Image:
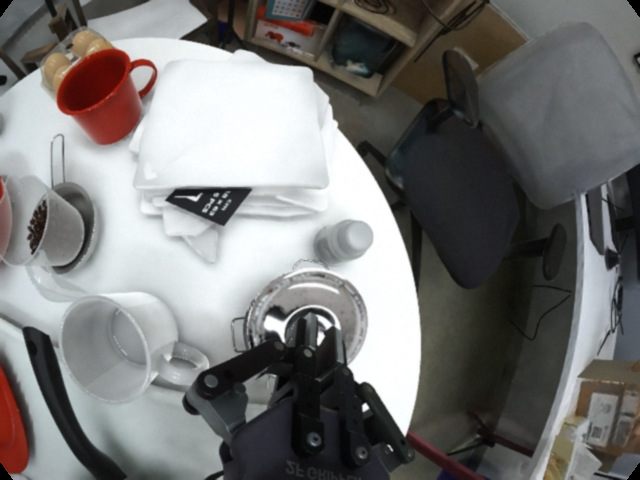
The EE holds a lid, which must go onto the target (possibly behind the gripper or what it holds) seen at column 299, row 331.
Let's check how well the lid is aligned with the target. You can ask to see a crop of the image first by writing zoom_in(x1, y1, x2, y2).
zoom_in(180, 190, 430, 440)
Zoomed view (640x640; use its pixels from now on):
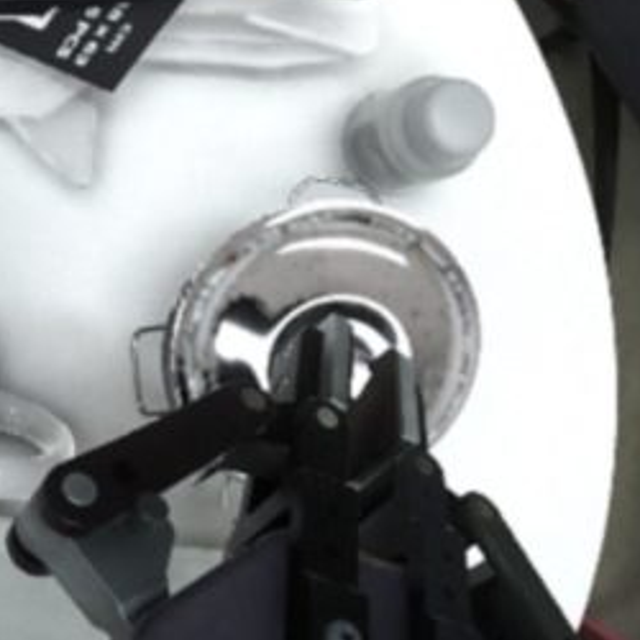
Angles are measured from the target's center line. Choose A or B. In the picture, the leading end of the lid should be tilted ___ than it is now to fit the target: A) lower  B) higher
A
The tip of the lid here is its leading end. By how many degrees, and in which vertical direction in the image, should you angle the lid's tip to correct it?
9.7° down
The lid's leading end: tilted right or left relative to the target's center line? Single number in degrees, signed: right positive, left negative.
4.0
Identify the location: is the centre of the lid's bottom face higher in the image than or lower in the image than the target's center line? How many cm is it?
Higher, 0.83 cm
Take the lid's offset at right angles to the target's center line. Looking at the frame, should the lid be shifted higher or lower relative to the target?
Lower
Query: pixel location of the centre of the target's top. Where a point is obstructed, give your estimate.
[304, 363]
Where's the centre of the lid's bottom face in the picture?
[332, 355]
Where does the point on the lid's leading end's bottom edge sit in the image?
[328, 491]
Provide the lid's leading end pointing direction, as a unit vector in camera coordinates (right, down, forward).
[-0.23, -0.01, 0.97]
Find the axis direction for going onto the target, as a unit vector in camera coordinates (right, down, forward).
[-0.30, 0.16, 0.94]
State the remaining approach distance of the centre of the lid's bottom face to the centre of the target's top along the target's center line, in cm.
Can't tell exactly from this far: probably 1.20 to 3.80 cm. A closer look would settle it.
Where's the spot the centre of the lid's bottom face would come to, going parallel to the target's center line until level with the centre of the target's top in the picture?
[306, 340]
